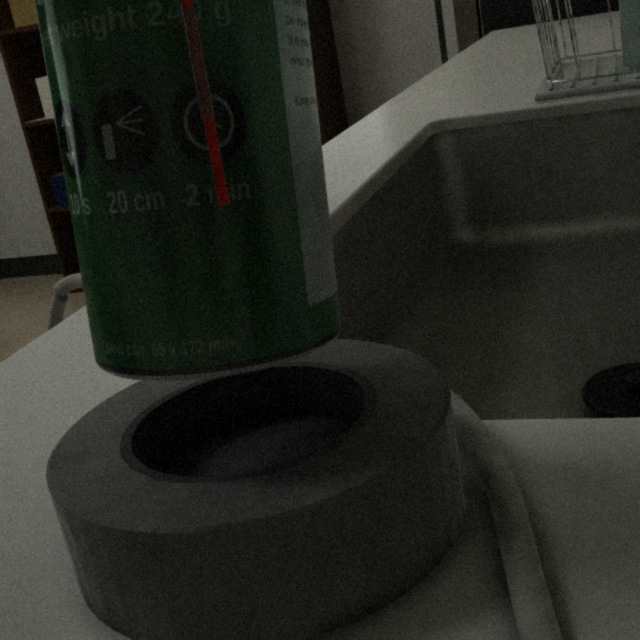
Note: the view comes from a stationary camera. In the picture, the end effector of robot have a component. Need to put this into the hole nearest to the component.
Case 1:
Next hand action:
Tilt the component's tail end 4° left and 7° toward the camera, pivoting on its leading end. Move the component 3.4 mm right and 3.6 mm away from the camera. Then guide it straight in.

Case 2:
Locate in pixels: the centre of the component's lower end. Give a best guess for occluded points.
[221, 349]

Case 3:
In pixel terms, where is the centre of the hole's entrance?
[248, 415]

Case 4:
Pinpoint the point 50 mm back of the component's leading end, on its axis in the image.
[195, 162]

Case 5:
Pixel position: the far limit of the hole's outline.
[238, 372]

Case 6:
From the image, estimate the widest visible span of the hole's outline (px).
240 px

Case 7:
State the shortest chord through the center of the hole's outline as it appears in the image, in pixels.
99 px

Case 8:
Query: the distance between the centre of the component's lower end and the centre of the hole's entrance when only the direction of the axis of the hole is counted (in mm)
22.3 mm

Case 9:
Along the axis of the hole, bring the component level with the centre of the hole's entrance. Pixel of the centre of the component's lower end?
[237, 423]

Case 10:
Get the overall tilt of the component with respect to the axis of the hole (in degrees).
8°
